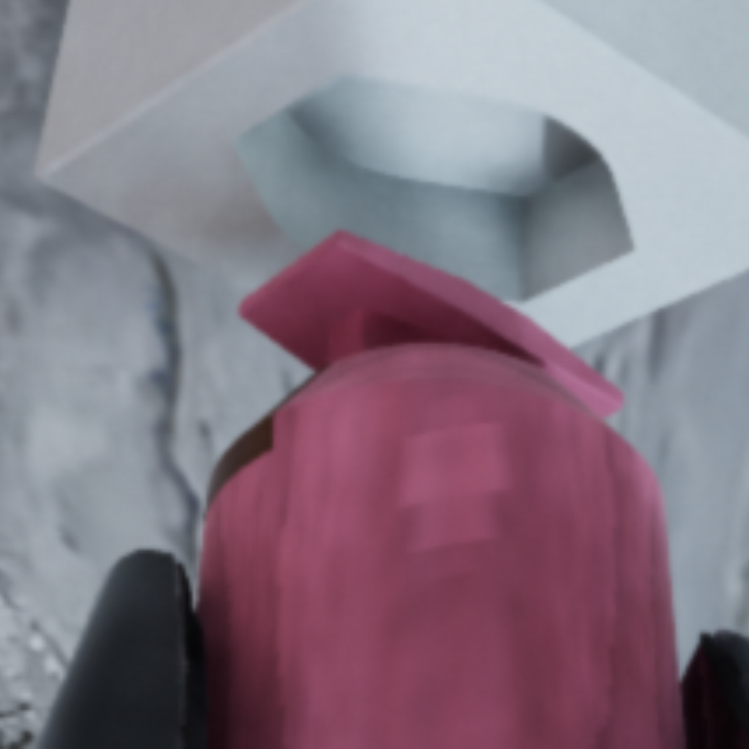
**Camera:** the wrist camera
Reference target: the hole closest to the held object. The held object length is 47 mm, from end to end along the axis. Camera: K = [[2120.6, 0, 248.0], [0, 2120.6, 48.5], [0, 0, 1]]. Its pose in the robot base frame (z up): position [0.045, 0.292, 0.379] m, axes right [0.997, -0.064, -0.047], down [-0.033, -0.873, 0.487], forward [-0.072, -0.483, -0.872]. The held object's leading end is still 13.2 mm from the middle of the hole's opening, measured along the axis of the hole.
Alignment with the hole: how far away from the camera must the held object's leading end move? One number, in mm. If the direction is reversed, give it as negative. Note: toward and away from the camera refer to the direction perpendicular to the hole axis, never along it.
0.2

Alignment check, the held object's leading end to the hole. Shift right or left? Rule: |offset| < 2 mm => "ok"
ok

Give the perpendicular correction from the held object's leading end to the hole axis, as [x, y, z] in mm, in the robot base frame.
[-0.5, -0.1, -0.1]

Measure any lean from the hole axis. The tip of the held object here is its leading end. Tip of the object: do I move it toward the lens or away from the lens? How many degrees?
Toward the lens, 7°

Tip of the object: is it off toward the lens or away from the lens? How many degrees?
Away from the lens, 7°

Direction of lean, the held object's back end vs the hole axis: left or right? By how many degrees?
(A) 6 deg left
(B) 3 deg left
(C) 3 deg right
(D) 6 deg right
C

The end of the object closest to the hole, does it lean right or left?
It leans left.

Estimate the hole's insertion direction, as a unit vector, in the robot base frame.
[0.09, 0.39, -0.92]

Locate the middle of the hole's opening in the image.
(437, 196)

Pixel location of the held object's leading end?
(434, 336)

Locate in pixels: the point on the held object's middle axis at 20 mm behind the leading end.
(433, 561)

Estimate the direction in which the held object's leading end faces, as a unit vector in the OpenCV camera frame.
[0.07, -0.71, 0.71]

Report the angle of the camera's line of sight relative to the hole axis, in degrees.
56

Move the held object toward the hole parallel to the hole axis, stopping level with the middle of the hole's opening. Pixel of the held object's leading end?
(443, 195)
